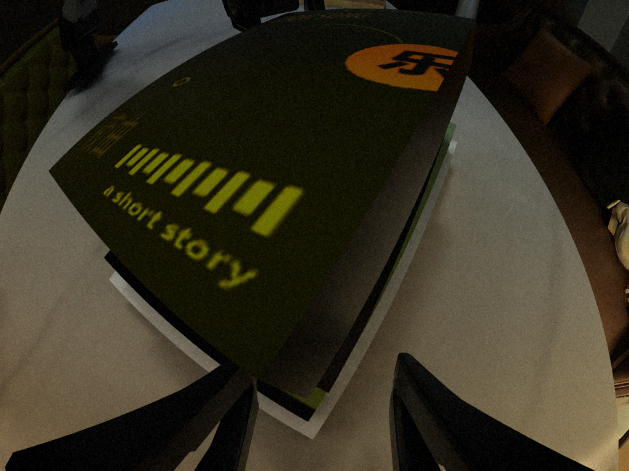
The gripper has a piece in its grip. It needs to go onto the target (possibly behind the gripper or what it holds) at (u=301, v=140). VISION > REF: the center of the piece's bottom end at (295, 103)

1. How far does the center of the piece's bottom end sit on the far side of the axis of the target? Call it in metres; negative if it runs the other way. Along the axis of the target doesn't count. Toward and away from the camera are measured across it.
-0.0001

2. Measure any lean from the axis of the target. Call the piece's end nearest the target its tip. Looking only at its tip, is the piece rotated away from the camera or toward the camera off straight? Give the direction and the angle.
Toward the camera, 9°

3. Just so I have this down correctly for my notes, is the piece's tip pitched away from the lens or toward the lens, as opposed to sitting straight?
Toward

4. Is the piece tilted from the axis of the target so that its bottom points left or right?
right

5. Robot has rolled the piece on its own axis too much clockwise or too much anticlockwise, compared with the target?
clockwise

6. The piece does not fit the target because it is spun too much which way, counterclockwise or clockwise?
clockwise

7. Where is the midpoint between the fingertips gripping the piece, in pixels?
(294, 33)

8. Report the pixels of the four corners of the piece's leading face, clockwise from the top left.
(82, 210), (294, 44), (472, 60), (308, 399)

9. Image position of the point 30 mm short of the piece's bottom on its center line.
(282, 50)

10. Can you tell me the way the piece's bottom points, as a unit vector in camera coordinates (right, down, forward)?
[0.17, 0.59, 0.79]

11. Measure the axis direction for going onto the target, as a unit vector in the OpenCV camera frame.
[-0.01, 0.48, 0.88]

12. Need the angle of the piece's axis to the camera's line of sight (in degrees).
65°

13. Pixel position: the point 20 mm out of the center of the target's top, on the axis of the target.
(300, 113)

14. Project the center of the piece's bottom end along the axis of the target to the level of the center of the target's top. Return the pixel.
(297, 141)

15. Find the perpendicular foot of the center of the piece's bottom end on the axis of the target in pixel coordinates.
(300, 103)
